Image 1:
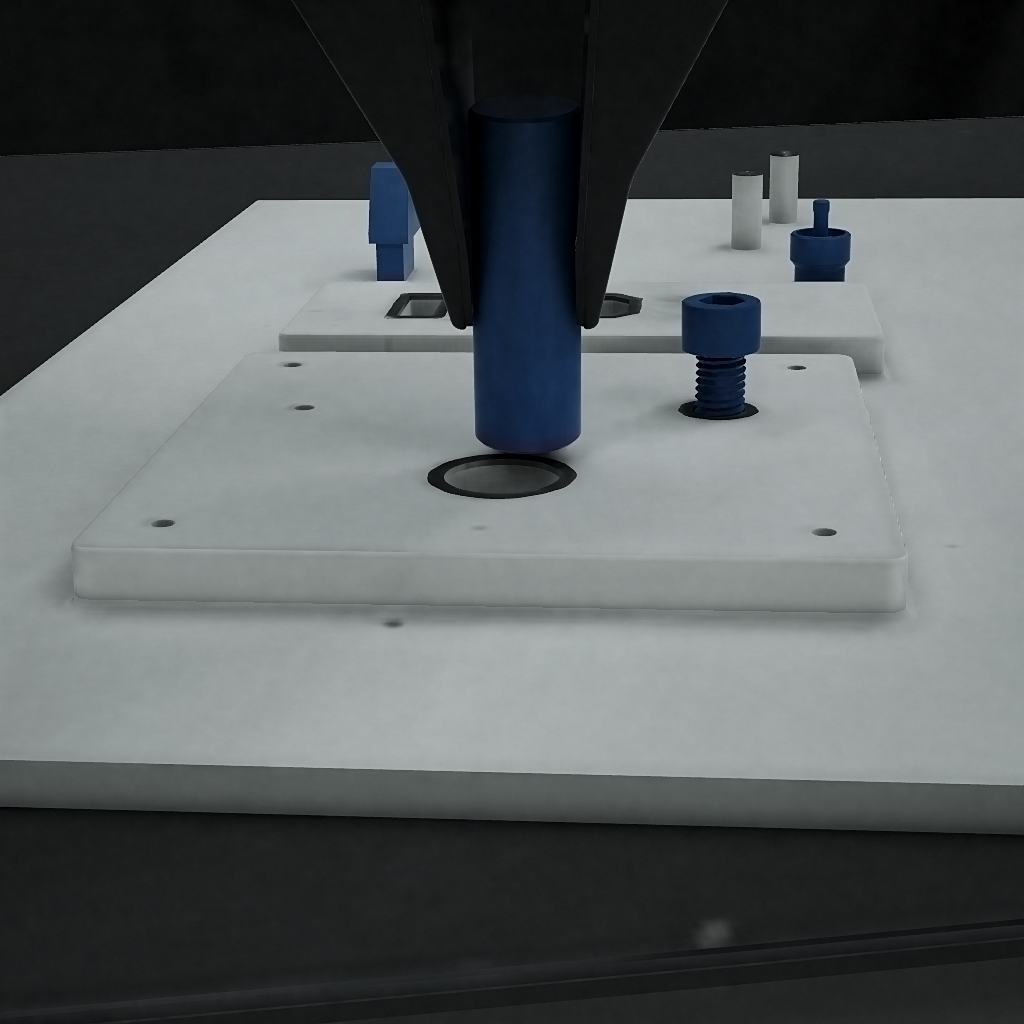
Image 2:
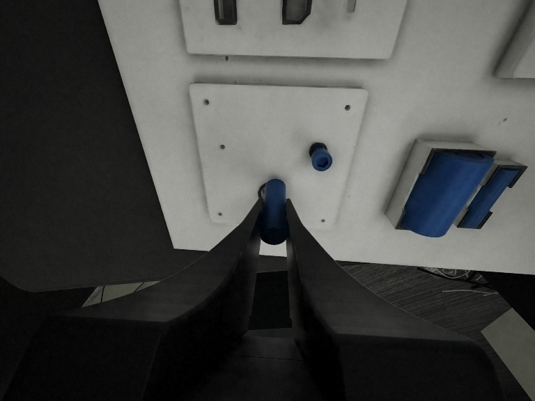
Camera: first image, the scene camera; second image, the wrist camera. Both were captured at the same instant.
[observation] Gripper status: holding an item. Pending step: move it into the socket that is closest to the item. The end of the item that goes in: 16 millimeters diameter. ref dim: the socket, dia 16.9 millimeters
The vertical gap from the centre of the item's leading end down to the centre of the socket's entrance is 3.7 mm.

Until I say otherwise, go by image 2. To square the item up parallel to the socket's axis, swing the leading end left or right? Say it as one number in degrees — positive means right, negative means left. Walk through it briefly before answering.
Leading end at (275, 187)
30 mm back along its center line: (273, 213)
If it were straight, that would be at (273, 209)
The difference has a component of 0.5 px right
At about 1.53 px/mm, that's 0.5 / 1.53 = 0.3 mm
Its tail end leans asin(0.3 / 30) = 1° that way, so its leading end points left
Answer: 1
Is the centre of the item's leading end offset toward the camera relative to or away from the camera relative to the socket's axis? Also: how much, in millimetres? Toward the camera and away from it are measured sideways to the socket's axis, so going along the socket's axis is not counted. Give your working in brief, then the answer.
Image 2: leading end at (275, 187), socket at (271, 194)
Image 1: leading end at (528, 434), socket at (502, 475)
Let g be the gap along the axis, d the offset away from image 2's camera, and s the offset to the right in image 2
s ≈ 2.8 mm
In image 2 it looks -6.0 mm out along the axis: 0.51 g + 0.86 d - 0.01 s = -6.0
In image 1 it looks 6.1 mm out along the axis: 0.96 g - 0.29 d - 0.04 s = 6.1
Solving: g = 3.7 mm, d = -9.1 mm
Answer: toward, 9.1 mm
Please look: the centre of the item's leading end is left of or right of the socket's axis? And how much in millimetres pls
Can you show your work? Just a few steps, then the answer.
Leading end at (275, 187), socket at (271, 194)
Gap along the axis ≈ 3.7 mm
Pushed straight in, it lands at (275, 184)
Its miss has a component of 3.4 px right
Scale that way ≈ 1.25 px/mm
Offset = 3.4 / 1.25 = 2.7 mm
Answer: right, 2.7 mm
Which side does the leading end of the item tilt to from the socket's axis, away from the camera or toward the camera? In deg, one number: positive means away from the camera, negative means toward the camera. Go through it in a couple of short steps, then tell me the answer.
Leading end at (275, 187)
30 mm back along its center line: (273, 213)
If it were straight, that would be at (273, 209)
The difference has a component of 4.2 px away from the camera
At about 1.24 px/mm, that's 4.2 / 1.24 = 3.4 mm
Its tail end leans asin(3.4 / 30) = 7° that way, so its leading end points toward the camera
Answer: -7
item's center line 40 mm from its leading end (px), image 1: (522, 174)
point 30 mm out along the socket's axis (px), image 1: (497, 274)
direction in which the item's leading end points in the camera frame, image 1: [0.02, 0.91, 0.42]
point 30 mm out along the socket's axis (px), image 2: (269, 216)
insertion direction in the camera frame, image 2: [0.07, -0.54, 0.84]
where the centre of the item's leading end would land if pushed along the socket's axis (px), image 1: (528, 458)
